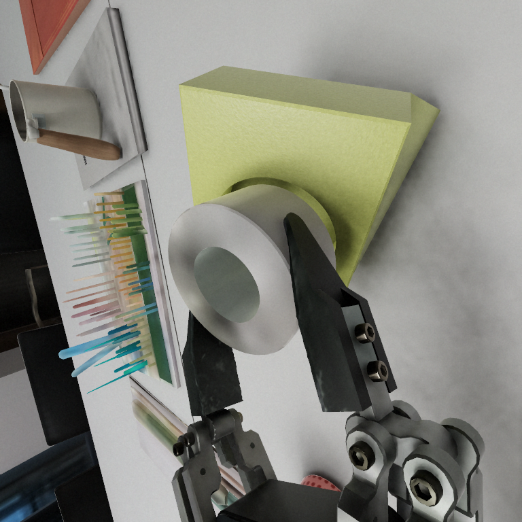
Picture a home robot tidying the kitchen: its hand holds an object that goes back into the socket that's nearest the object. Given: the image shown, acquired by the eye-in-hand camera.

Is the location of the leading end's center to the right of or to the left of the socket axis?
Right
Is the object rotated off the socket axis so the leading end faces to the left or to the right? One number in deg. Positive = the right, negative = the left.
18
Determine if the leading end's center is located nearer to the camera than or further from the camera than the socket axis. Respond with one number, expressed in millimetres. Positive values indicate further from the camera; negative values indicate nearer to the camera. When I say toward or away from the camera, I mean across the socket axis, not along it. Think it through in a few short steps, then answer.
Leading end at (270, 253), socket at (271, 236)
Gap along the axis ≈ 15.4 mm
Pushed straight in, it lands at (280, 234)
Its miss has a component of 6.4 px nearer to the camera
Scale that way ≈ 1.53 px/mm
Offset = 6.4 / 1.53 = 4.2 mm
=> -4.2
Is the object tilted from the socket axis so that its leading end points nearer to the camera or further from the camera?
Further
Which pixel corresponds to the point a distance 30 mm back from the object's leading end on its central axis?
(228, 282)
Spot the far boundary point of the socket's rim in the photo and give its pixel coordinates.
(252, 273)
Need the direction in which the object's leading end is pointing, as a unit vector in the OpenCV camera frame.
[0.56, -0.40, 0.73]
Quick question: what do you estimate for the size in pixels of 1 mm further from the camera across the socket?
1.5
